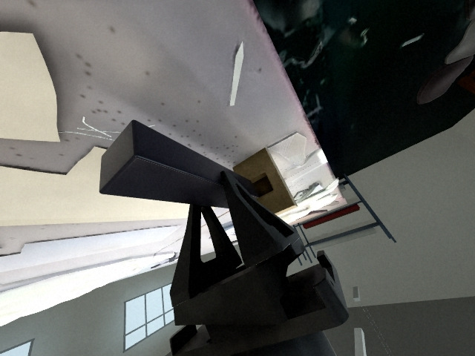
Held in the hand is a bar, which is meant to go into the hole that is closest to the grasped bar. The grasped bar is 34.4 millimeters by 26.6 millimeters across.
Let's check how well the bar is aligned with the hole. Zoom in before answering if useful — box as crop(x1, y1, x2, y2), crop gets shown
crop(140, 130, 300, 290)
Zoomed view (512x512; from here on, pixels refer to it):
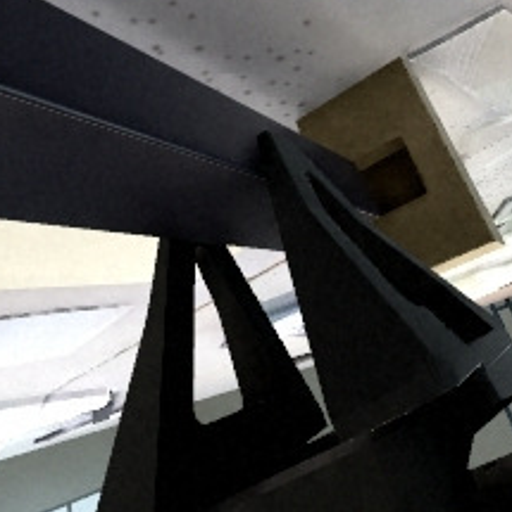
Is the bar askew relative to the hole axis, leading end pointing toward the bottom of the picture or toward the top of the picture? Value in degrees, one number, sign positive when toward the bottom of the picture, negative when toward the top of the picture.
0
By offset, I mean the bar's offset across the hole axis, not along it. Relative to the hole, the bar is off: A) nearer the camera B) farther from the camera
B
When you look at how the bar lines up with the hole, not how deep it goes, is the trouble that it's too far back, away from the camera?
Yes
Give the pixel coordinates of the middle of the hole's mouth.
(376, 182)
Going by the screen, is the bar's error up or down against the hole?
The error is down on the screen.
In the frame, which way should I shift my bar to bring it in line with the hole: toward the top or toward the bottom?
top
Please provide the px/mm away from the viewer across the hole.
2.2
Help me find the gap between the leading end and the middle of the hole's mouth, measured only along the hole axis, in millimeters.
6.2 mm
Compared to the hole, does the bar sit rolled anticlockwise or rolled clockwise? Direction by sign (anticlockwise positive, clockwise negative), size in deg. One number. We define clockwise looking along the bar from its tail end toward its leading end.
+4
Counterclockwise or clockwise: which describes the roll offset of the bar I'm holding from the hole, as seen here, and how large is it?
Counterclockwise, 4°.
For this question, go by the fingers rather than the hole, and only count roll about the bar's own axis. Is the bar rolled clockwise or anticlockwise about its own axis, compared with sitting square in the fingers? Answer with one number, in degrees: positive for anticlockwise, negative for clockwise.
-2
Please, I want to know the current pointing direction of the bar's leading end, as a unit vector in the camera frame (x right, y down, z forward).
[0.50, 0.24, 0.83]
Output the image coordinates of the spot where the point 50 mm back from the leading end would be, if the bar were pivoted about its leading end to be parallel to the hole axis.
(265, 187)
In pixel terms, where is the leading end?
(335, 208)
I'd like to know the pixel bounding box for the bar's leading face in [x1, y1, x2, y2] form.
[292, 161, 383, 256]
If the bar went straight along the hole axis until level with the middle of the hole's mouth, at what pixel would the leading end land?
(341, 210)
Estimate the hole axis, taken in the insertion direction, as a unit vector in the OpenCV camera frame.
[0.50, 0.24, 0.83]
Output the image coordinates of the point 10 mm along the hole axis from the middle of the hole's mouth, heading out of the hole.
(367, 177)
